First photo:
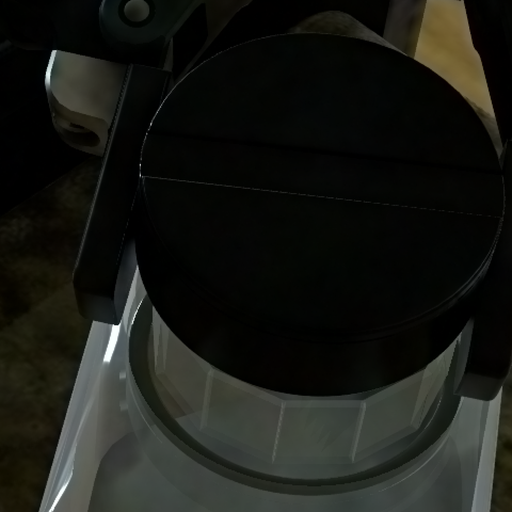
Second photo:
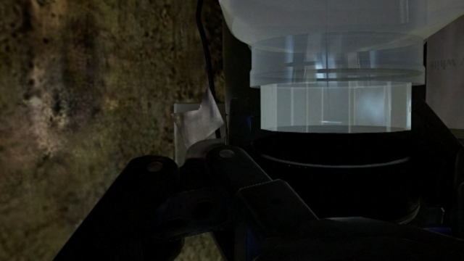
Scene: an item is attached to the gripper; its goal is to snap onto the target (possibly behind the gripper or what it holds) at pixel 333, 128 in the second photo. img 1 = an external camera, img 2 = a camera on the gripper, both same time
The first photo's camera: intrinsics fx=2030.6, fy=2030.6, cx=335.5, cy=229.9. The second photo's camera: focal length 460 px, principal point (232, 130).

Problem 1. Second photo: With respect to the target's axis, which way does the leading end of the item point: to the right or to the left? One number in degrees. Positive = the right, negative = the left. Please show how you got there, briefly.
Leading end at (332, 145)
10 mm back along its center line: (331, 174)
If it were straight, that would be at (332, 175)
The difference has a component of 0.4 px to the left
At about 3.08 px/mm, that's 0.4 / 3.08 = 0.1 mm
Its back end leans asin(0.1 / 10) = 1° that way, so its leading end points to the right
Final answer: 1
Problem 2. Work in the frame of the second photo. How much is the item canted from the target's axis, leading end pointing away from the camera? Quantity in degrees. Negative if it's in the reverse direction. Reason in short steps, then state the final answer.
Leading end at (332, 145)
10 mm back along its center line: (331, 174)
If it were straight, that would be at (332, 175)
The difference has a component of 0.6 px further from the camera
At about 0.46 px/mm, that's 0.6 / 0.46 = 1.3 mm
Its back end leans asin(1.3 / 10) = 7° that way, so its leading end points nearer to the camera
Final answer: -7
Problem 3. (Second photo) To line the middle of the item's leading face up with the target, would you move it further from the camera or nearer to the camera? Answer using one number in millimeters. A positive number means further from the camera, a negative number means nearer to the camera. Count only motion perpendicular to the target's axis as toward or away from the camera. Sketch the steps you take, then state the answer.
The second photo: leading end at (332, 145), target at (333, 128)
The first photo: leading end at (310, 244), target at (310, 286)
Let g be the gap along the axis, d the offset away from the second photo's camera, and s the offset to the right in the second photo
s ≈ -0.5 mm
In the second photo it looks 5.6 mm out along the axis: 1.0 g - 0.06 d = 5.6
In the first photo it looks 6.5 mm out along the axis: 0.65 g - 0.75 d + 0.12 s = 6.5
Solving: g = 5.4 mm, d = -4.1 mm
Final answer: 4.1
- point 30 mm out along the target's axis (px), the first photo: (334, 155)
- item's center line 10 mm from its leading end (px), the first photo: (317, 208)
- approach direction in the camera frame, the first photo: [-0.13, 0.66, 0.74]
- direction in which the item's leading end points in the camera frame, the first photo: [-0.12, 0.56, 0.82]
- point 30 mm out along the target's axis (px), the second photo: (333, 216)
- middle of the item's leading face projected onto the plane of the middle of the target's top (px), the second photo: (332, 129)
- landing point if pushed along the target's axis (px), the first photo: (306, 266)
